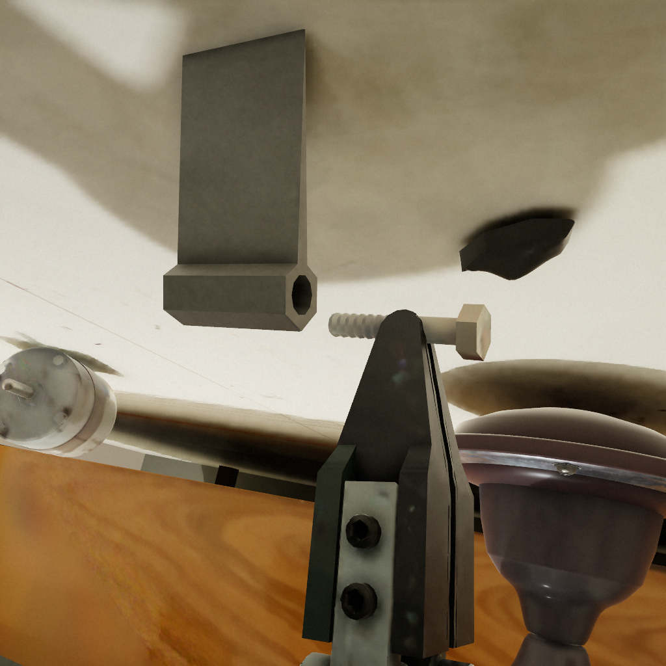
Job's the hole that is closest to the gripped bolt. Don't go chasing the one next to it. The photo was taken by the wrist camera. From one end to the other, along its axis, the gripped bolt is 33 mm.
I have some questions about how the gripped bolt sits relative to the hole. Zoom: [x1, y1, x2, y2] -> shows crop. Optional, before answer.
[200, 180, 470, 450]
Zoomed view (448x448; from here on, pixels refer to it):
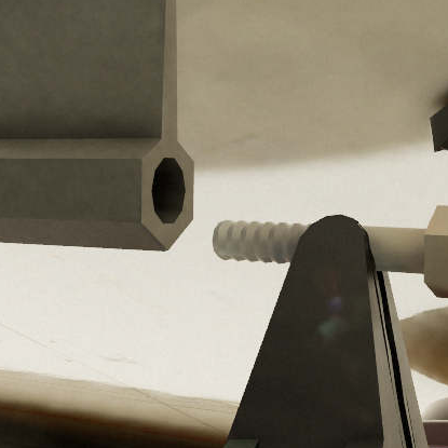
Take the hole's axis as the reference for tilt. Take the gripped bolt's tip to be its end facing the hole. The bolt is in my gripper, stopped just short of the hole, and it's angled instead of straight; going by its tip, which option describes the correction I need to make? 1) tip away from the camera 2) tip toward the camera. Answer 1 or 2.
2
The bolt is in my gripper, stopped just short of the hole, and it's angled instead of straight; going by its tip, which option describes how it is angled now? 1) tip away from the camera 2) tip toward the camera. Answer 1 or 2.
1
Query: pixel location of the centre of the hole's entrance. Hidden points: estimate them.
(169, 190)
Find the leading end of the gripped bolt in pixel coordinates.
(221, 239)
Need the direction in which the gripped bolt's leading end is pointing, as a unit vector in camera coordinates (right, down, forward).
[-0.86, -0.06, 0.51]
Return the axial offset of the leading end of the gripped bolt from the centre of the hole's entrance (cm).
0.83 cm
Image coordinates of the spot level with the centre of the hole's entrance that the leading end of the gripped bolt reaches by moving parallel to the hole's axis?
(167, 237)
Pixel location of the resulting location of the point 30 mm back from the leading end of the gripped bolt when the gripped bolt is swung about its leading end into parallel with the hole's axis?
(446, 250)
